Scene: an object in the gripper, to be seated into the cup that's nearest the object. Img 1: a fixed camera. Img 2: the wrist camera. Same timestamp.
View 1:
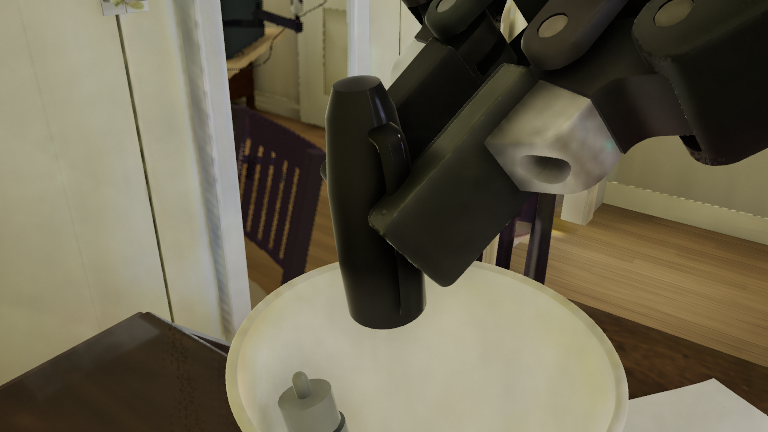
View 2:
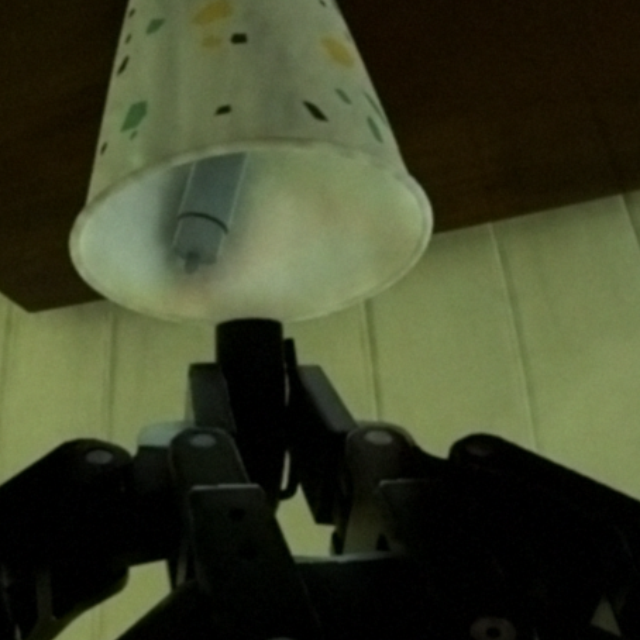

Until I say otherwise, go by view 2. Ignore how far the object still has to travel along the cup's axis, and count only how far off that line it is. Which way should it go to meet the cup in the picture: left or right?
Right

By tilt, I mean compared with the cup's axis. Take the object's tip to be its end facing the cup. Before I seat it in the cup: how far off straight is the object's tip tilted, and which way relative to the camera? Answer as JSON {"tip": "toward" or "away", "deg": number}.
{"tip": "toward", "deg": 8}

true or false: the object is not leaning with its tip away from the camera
true

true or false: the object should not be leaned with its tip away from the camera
false

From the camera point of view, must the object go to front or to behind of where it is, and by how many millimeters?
To front, 9.4 mm

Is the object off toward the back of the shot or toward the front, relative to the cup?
Toward the back

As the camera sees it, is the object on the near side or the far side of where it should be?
the far side
